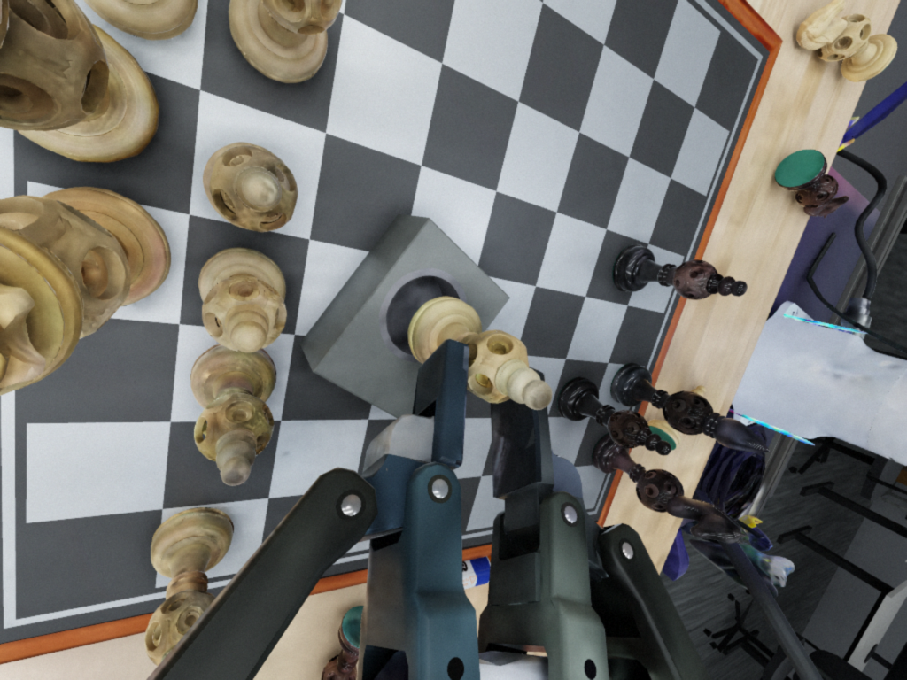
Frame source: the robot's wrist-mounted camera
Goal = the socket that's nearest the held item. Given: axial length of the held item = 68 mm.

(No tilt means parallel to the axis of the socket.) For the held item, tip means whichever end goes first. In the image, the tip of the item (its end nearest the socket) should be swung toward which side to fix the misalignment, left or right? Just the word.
left
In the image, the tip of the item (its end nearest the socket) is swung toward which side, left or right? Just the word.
right
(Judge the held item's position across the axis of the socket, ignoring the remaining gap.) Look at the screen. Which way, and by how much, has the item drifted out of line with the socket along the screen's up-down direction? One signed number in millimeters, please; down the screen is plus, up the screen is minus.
+6 mm
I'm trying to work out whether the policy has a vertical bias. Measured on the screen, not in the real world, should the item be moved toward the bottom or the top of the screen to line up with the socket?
Top
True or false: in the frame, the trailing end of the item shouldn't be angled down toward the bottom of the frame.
False
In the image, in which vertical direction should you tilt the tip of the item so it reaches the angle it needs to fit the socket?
Up
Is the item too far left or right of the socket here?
right
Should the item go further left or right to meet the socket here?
left
